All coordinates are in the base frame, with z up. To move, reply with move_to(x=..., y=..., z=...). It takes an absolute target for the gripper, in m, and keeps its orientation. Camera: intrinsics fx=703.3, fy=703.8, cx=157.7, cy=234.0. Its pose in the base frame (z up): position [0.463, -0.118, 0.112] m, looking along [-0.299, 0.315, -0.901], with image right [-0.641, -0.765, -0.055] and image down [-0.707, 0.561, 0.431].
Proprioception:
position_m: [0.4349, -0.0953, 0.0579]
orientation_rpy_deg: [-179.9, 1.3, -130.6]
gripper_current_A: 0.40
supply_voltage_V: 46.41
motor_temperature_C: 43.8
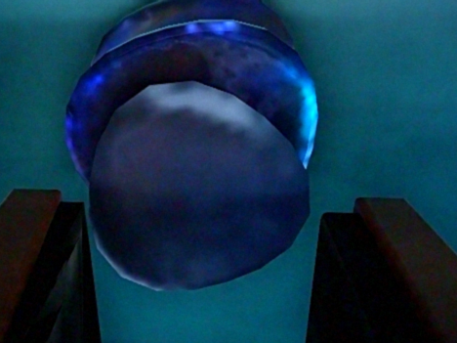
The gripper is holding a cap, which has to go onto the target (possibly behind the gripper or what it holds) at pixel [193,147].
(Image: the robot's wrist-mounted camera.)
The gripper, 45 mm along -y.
move_to(x=0.4349, y=-0.1403, z=0.0579)
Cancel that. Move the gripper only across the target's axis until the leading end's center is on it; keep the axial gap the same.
move_to(x=0.4375, y=-0.0974, z=0.0579)
